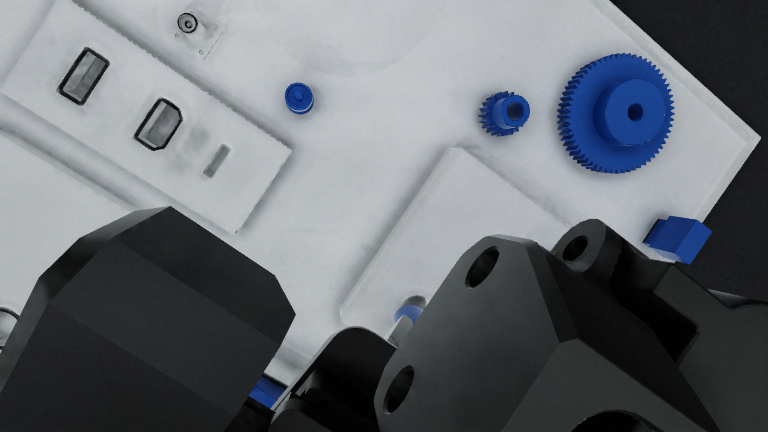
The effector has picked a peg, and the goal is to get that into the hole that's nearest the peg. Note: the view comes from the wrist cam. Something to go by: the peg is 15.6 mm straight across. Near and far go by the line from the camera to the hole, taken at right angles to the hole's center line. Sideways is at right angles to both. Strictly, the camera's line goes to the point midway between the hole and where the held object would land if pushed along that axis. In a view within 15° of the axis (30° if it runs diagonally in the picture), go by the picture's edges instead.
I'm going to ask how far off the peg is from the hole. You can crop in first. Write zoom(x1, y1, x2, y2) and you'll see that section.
zoom(350, 250, 450, 350)
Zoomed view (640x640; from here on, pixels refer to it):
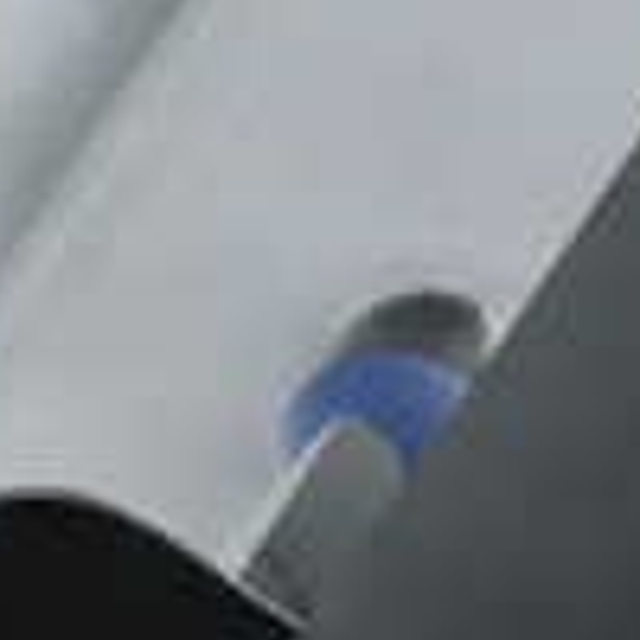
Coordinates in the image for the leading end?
(383, 450)
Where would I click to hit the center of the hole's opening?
(423, 393)
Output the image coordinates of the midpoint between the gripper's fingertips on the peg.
(414, 557)
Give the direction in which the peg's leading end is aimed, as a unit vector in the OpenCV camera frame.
[-0.05, -0.16, 0.99]
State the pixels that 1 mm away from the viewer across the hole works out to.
11.8
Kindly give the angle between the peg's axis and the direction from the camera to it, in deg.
23°
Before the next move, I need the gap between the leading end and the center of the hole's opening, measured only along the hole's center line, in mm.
21.2 mm
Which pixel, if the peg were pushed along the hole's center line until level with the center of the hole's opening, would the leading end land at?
(328, 354)
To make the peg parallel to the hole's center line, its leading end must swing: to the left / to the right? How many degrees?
Left, 6°
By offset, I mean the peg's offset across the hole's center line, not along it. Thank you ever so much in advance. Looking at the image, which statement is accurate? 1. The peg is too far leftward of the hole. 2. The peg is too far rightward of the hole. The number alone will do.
1
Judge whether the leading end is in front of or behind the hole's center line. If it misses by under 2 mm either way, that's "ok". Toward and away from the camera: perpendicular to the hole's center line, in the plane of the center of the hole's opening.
In front
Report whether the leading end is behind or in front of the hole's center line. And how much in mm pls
In front, 7.0 mm
